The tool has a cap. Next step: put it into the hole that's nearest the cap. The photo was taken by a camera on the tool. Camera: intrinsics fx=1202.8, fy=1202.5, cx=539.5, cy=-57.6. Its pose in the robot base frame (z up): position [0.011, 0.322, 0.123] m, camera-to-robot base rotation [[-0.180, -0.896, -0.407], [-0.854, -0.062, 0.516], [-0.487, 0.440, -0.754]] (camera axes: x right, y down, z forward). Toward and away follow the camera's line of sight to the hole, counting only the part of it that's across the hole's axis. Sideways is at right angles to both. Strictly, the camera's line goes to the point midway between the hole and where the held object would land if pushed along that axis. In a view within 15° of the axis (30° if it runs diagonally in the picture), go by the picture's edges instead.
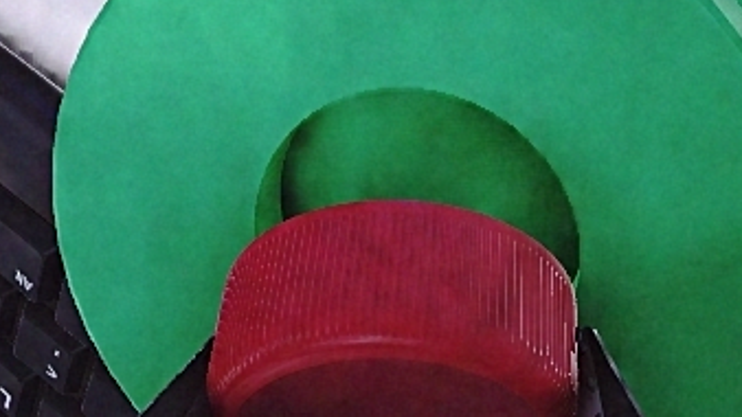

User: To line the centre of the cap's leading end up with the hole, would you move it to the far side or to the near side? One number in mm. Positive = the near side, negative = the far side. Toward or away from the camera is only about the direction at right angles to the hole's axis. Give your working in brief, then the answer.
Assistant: Leading end at [401, 309], hole at [414, 244]
Gap along the axis ≈ 14.4 mm
Pushed straight in, it lands at [439, 232]
Its miss has a component of 22.0 px to the near side
Scale that way ≈ 8.83 px/mm
Offset = 22.0 / 8.83 = 2.5 mm
So: -2.5
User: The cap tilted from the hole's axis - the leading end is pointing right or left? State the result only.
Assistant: Left
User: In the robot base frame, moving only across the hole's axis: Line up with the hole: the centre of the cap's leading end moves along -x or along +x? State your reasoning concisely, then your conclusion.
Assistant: Move right ≈ -1.7 mm, along [-0.55, -0.80, -0.22]
Move to the far side ≈ 2.5 mm, along [-0.81, 0.45, 0.37]
x: -1.7 × -0.55 + 2.5 × -0.81 = -1.1 mm
So: -x
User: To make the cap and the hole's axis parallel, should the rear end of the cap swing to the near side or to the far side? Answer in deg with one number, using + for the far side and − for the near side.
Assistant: -20
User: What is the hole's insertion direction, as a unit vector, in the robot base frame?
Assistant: [-0.20, 0.38, -0.90]
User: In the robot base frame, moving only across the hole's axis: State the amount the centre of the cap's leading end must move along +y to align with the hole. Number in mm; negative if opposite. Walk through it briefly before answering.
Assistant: Move right ≈ -1.7 mm, along [-0.55, -0.80, -0.22]
Move to the far side ≈ 2.5 mm, along [-0.81, 0.45, 0.37]
y: -1.7 × -0.8 + 2.5 × 0.45 = 2.5 mm
So: +2.5
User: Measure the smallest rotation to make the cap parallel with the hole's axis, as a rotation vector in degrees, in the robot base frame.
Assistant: [-5, 24, 11]
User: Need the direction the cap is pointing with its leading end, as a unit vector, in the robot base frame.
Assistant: [0.26, 0.45, -0.85]
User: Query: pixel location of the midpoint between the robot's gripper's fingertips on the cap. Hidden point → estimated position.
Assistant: [404, 373]
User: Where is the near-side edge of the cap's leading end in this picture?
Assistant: [475, 211]
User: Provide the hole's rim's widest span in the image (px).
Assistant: 334 px
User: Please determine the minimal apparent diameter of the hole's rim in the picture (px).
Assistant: 293 px
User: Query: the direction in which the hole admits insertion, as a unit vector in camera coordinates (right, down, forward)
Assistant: [0.15, -0.24, 0.96]
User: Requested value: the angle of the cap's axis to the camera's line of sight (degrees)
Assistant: 57°
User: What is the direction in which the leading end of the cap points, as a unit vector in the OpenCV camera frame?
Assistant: [-0.01, -0.64, 0.77]
